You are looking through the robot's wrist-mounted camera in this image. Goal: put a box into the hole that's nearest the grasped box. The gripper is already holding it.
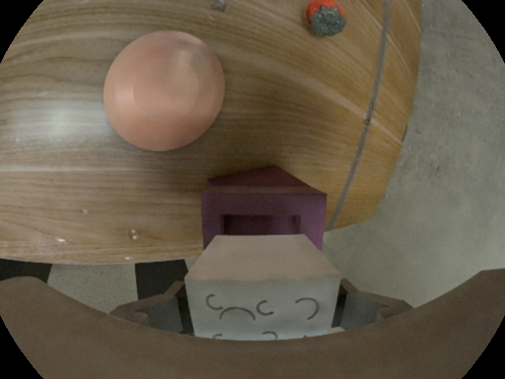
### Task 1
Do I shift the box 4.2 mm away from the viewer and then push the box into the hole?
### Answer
Not yet. That move goes the wrong way. Tilt the box's tail end 6° away from the viewer, pivoting on its leading end. Shift the box 4.2 mm toward the viewer. Then slide it straight in.
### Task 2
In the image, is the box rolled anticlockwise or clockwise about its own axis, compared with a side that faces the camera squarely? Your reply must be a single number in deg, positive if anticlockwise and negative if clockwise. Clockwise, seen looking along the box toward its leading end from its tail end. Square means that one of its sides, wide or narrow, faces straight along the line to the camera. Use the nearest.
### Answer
-2
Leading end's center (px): (260, 275)
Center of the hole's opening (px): (259, 252)
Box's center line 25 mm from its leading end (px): (261, 297)
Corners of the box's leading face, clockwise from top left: (215, 234), (304, 233), (299, 306), (220, 307)
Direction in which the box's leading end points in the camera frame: [0.02, -0.04, 1.00]
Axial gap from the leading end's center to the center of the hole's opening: 24.4 mm
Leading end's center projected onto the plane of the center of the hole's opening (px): (259, 257)
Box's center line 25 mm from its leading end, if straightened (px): (261, 301)
